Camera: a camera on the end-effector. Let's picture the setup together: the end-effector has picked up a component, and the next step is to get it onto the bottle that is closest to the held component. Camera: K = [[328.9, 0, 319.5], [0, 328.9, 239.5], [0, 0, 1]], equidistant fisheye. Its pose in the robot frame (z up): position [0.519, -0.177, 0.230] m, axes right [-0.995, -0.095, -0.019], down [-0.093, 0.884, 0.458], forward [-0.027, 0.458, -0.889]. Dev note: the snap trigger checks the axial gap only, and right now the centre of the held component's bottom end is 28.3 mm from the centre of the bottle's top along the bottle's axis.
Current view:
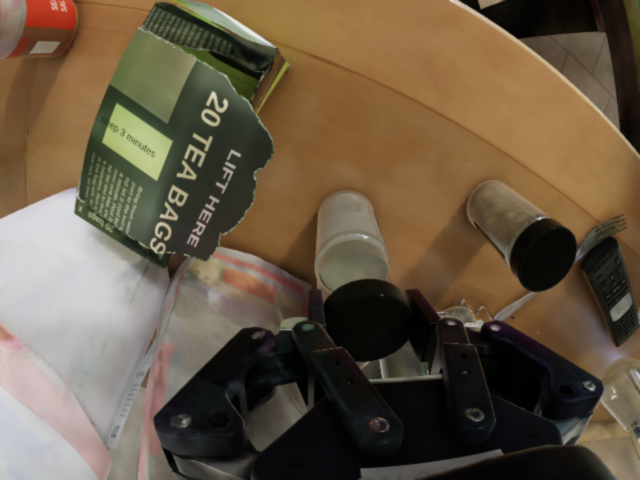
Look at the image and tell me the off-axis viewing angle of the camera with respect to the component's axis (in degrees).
41°

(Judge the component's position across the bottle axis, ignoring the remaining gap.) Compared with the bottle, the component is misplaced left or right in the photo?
Right

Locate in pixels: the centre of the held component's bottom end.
(365, 315)

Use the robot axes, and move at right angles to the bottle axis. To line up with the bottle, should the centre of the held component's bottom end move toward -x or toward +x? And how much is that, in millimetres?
+x, 5.7 mm

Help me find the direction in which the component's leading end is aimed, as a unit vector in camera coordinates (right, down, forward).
[-0.01, -0.46, 0.89]

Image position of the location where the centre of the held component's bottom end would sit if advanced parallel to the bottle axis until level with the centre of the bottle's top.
(360, 283)

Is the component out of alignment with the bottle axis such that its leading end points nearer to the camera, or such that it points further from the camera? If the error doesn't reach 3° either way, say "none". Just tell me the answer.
none

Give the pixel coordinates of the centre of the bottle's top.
(353, 269)

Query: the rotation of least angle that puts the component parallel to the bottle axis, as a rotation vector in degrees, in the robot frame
[0, 1, 0]

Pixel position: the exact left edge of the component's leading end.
(320, 321)

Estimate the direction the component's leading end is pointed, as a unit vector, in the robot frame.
[0.02, 0.00, -1.00]

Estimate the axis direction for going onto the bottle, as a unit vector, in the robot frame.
[0.00, 0.00, -1.00]

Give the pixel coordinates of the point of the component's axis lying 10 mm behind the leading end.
(367, 328)

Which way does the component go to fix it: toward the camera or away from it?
Toward the camera, 10.2 mm.

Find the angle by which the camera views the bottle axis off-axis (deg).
33°
